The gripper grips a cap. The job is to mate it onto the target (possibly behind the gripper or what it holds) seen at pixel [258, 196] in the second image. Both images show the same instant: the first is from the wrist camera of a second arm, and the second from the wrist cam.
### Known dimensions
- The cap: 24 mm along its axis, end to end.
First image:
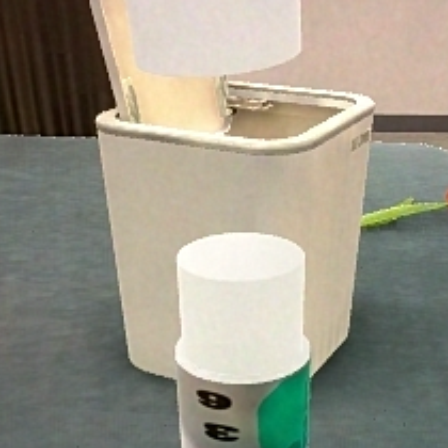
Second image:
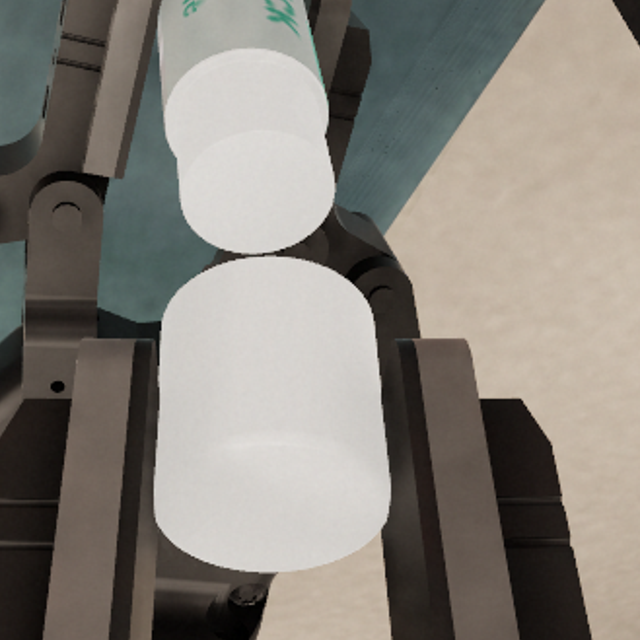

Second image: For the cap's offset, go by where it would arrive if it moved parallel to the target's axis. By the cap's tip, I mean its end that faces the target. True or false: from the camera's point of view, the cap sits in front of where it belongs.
True
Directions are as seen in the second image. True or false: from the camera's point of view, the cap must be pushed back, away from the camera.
True
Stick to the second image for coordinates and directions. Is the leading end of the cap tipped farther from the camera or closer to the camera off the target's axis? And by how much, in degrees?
1° closer
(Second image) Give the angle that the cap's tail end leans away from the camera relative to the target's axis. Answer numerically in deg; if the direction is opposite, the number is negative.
+1
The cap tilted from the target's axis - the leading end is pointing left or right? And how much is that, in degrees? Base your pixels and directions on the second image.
5° right
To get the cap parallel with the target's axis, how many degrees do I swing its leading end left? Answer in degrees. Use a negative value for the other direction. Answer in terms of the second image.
+5
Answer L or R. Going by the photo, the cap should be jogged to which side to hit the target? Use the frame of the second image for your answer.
R
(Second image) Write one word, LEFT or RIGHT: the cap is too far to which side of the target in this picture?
LEFT
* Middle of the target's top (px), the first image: (240, 254)
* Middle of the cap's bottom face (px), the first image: (218, 55)
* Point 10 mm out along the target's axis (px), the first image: (239, 191)
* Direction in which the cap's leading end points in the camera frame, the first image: [0.07, 0.79, 0.61]
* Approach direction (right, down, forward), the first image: [0.00, 0.83, 0.56]
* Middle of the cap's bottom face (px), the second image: (267, 331)
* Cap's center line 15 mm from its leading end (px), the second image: (270, 439)
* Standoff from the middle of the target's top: 28 mm
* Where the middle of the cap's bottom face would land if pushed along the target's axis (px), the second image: (245, 174)
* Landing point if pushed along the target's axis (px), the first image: (223, 247)
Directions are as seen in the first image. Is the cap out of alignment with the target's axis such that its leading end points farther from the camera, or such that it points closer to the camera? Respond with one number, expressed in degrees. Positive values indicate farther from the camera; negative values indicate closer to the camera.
+3
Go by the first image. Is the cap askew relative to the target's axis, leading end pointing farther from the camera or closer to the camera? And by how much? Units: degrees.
3° farther
